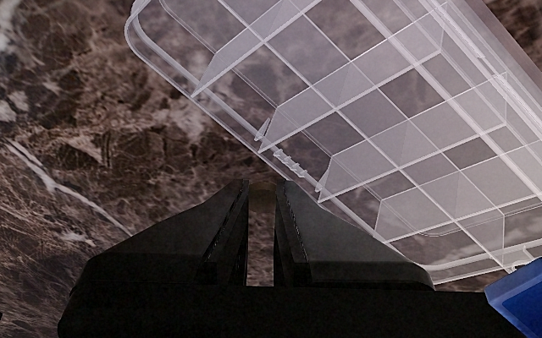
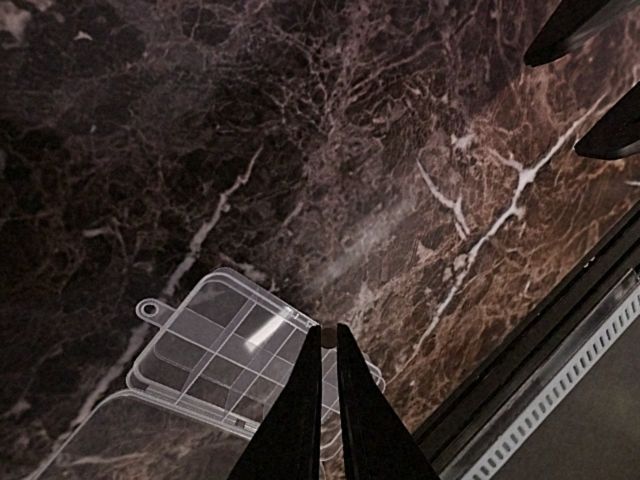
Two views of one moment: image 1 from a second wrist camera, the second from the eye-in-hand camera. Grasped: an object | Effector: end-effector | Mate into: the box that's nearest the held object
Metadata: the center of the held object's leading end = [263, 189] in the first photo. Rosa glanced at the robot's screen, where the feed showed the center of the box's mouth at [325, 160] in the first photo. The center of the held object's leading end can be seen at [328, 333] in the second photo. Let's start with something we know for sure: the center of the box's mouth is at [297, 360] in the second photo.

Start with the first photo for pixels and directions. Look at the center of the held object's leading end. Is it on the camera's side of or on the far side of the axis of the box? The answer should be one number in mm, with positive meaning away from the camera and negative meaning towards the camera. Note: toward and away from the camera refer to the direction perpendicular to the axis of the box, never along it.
17.9
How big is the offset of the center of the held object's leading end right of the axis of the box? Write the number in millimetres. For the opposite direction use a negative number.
-14.2
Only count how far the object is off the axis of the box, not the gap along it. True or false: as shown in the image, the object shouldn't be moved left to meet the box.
True
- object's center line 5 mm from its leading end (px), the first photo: [262, 203]
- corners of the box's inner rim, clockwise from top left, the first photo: [259, 153], [335, 111], [396, 168], [317, 201]
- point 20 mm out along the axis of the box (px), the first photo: [308, 217]
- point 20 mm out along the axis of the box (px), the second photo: [302, 396]
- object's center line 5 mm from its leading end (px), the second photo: [328, 339]
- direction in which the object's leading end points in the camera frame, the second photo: [0.03, -0.14, 0.99]
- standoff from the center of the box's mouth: 3.3 mm
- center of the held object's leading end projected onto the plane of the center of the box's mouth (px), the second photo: [326, 329]
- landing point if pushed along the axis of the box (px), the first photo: [266, 181]
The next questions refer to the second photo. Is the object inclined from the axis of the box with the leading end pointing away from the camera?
yes
